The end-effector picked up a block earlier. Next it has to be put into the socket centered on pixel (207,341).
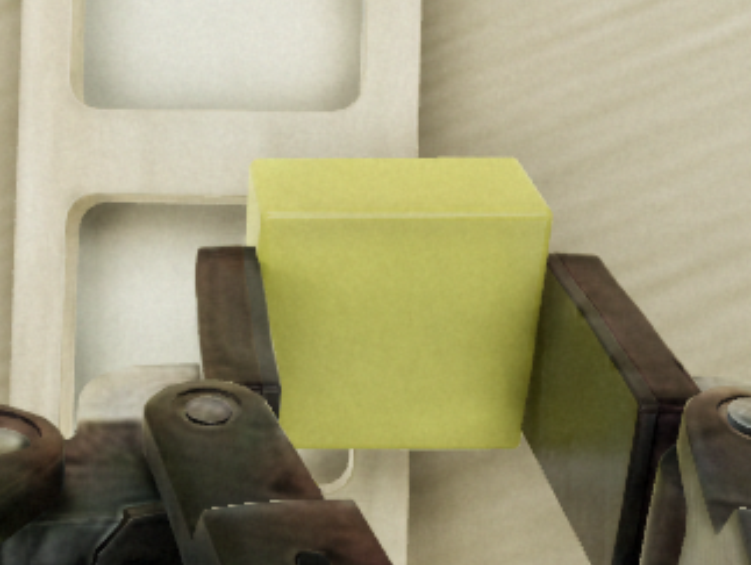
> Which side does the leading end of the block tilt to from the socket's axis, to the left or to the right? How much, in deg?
left, 6°
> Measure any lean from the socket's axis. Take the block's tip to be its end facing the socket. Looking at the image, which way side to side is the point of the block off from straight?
Left
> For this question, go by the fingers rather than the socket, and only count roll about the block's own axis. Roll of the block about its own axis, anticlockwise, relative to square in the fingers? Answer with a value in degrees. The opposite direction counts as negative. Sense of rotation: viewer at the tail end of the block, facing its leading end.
1
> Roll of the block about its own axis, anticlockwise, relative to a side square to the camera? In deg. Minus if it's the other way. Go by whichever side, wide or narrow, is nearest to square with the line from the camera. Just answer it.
-22
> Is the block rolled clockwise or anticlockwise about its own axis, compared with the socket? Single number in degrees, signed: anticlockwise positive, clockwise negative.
1
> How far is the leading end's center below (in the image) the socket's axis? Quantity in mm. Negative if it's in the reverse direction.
-9
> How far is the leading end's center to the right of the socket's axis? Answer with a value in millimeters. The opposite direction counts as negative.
21
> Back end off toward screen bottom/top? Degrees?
Toward screen bottom, 28°
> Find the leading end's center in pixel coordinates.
(373, 272)
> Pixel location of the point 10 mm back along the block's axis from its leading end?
(386, 310)
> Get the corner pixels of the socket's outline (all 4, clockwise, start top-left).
(67, 192), (361, 199), (352, 496), (56, 480)
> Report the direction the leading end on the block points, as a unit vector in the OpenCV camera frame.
[0.03, -0.44, 0.90]
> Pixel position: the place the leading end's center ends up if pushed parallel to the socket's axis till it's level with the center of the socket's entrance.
(366, 277)
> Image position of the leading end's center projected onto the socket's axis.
(201, 342)
